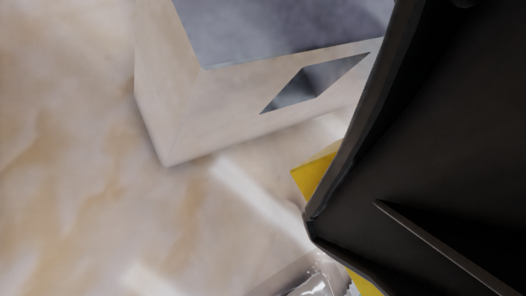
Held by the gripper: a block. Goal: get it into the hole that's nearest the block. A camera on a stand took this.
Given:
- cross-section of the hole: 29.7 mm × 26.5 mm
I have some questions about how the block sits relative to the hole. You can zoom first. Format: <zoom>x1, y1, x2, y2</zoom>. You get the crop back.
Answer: <zoom>170, 0, 410, 240</zoom>
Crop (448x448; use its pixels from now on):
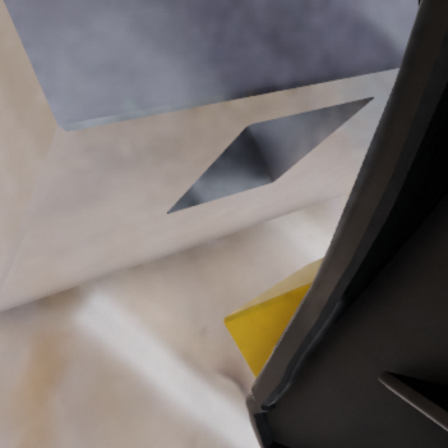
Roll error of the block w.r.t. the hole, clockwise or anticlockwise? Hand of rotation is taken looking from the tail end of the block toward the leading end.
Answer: Anticlockwise
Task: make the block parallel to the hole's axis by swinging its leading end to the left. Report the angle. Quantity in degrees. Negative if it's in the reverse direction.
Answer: -4
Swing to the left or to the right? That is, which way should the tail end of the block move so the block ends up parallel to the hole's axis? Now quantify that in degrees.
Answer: Left, 4°
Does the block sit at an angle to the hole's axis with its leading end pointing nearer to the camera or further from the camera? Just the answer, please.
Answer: Nearer
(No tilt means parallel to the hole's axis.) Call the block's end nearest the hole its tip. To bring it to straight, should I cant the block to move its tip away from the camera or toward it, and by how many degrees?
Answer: Tip away from the camera, 7°
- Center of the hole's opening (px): (263, 159)
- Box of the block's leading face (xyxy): [219, 219, 406, 319]
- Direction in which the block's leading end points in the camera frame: [-0.50, -0.86, 0.03]
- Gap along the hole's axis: 20.2 mm
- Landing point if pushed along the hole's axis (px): (255, 166)
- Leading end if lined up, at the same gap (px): (316, 267)
